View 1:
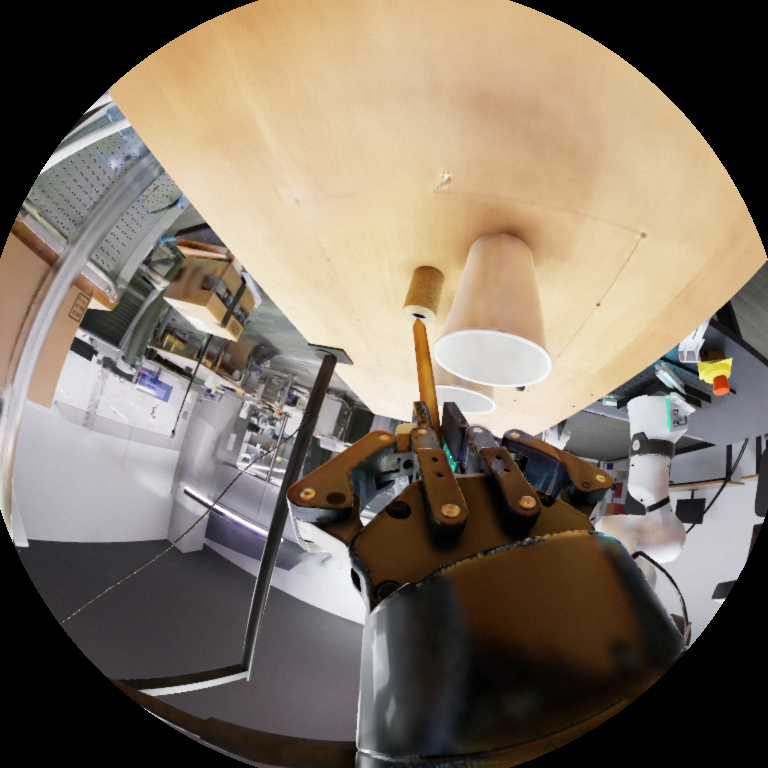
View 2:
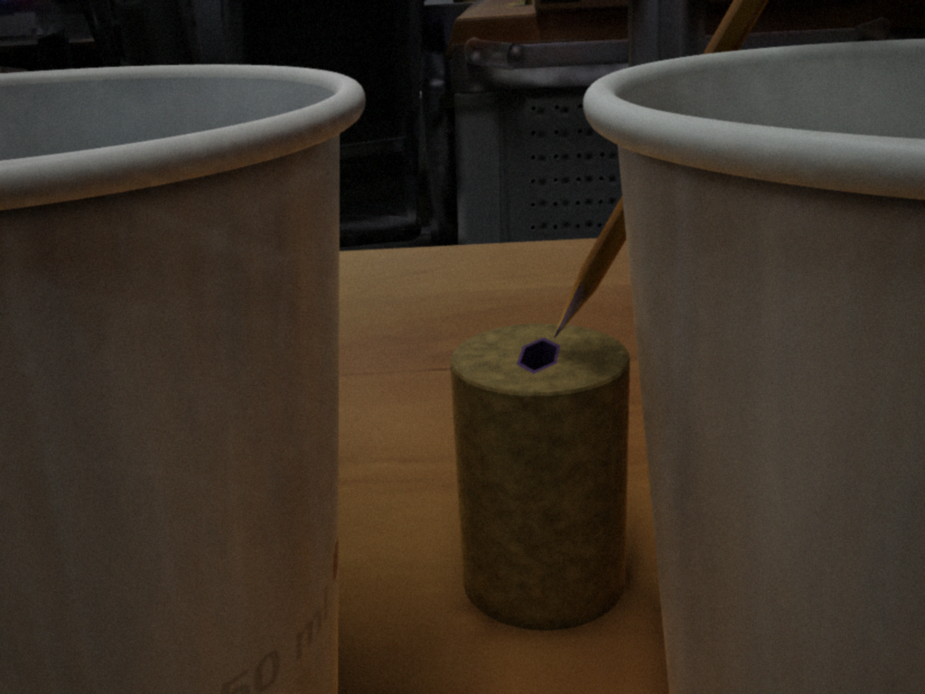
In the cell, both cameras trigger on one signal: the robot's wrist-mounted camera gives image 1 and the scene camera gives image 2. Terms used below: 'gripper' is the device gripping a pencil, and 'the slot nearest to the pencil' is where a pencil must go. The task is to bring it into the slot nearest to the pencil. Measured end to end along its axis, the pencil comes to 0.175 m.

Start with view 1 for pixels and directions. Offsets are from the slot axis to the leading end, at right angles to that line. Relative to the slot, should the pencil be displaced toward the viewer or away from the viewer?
Away from the viewer

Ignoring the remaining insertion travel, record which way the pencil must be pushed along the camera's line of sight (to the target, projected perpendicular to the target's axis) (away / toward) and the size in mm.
Away, 3 mm

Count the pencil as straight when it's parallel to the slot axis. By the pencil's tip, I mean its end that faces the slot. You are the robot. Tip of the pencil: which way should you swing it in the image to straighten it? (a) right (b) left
a

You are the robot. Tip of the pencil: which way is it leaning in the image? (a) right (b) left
b

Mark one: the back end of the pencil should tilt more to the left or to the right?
left

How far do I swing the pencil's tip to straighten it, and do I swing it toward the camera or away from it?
27°, toward the camera

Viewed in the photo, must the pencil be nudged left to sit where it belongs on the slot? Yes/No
No

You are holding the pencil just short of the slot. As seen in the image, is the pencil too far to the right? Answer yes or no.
No

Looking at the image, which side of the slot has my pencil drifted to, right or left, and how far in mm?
Left, 1 mm
